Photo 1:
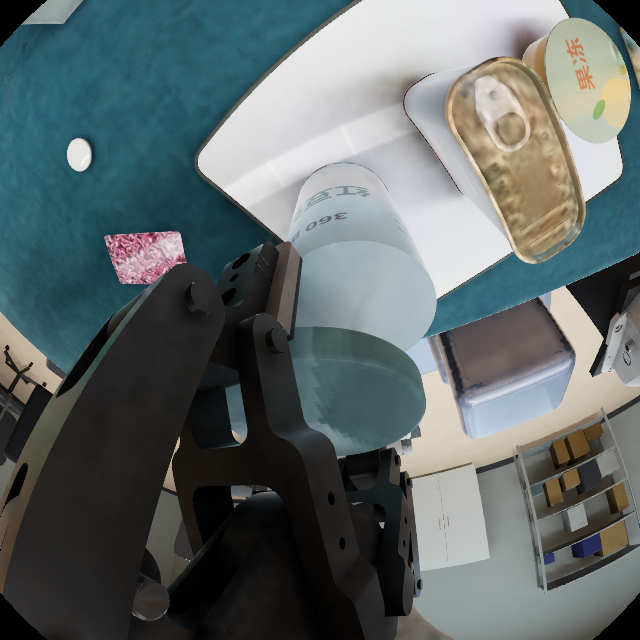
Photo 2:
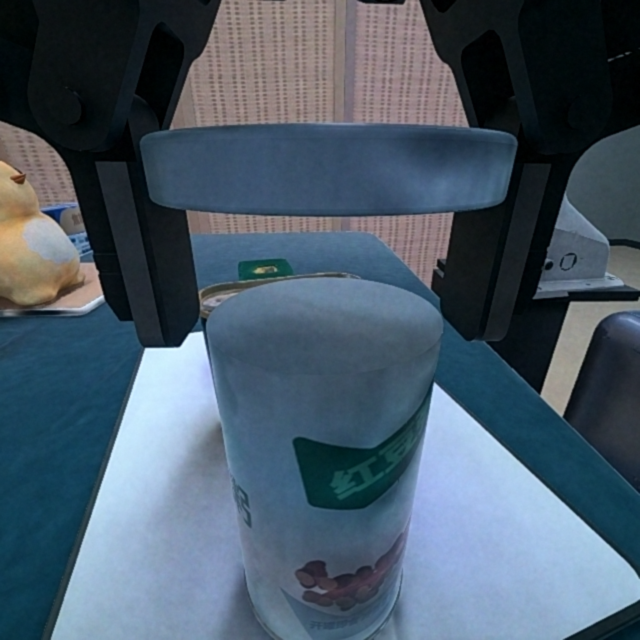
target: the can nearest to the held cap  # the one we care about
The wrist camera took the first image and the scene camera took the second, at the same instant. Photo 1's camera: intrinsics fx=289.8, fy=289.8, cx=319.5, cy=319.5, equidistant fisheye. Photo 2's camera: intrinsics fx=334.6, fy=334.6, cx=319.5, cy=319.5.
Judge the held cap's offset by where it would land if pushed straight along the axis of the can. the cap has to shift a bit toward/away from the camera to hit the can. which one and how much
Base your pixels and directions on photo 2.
away, 14 mm
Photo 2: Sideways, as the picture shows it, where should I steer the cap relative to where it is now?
Further left
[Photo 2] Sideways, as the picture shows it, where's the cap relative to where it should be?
Too far right
